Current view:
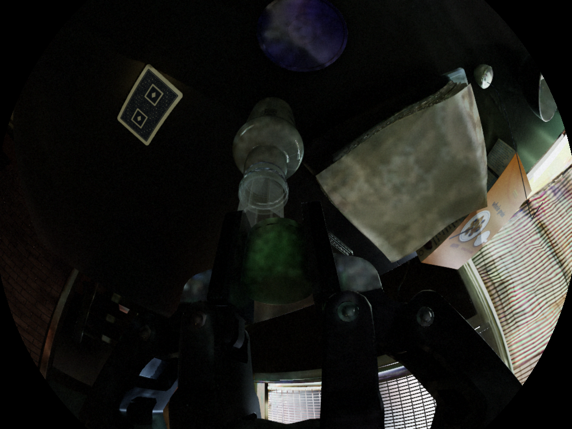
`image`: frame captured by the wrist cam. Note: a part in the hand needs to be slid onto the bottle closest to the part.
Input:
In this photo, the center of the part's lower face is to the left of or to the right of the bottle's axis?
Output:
Right

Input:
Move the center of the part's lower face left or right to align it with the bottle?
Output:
Left

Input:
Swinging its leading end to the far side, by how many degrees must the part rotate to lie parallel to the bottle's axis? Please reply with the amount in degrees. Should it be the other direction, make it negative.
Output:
-4

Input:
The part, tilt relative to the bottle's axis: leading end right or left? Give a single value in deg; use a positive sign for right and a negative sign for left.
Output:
1

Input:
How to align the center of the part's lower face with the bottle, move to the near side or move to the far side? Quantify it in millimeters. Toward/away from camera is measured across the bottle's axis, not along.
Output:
Near side, 3.2 mm

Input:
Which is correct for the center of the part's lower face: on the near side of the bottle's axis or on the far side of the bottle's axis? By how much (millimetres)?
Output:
Far side, 3.2 mm
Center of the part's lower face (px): (278, 240)
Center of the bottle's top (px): (260, 223)
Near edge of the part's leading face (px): (280, 216)
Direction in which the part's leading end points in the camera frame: [-0.02, -0.63, 0.77]
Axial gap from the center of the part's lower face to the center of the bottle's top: 6.2 mm
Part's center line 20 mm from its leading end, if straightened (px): (278, 285)
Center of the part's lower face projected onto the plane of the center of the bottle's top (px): (278, 229)
